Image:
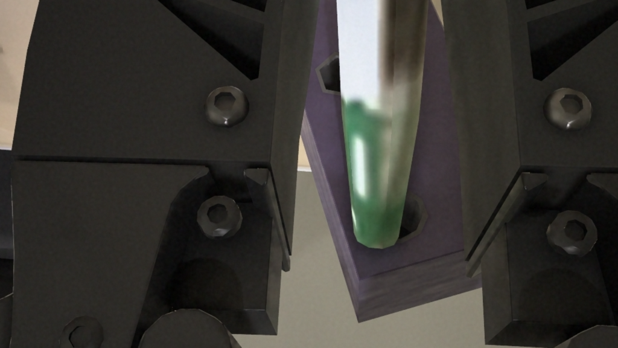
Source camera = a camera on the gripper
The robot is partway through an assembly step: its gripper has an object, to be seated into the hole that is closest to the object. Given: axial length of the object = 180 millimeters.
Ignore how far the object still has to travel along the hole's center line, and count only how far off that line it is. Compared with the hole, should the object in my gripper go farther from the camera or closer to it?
It should go farther from the camera.

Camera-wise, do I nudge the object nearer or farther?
farther

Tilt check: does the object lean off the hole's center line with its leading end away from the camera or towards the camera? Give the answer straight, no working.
Towards

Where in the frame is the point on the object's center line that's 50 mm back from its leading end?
(381,18)

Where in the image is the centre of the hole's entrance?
(392,214)

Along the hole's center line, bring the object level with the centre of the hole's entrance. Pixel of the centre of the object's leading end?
(376,240)

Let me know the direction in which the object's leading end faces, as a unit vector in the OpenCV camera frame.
[0.05, 0.76, 0.65]

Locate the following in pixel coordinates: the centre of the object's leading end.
(376,236)

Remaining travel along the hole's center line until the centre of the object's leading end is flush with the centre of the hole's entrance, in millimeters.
2 mm
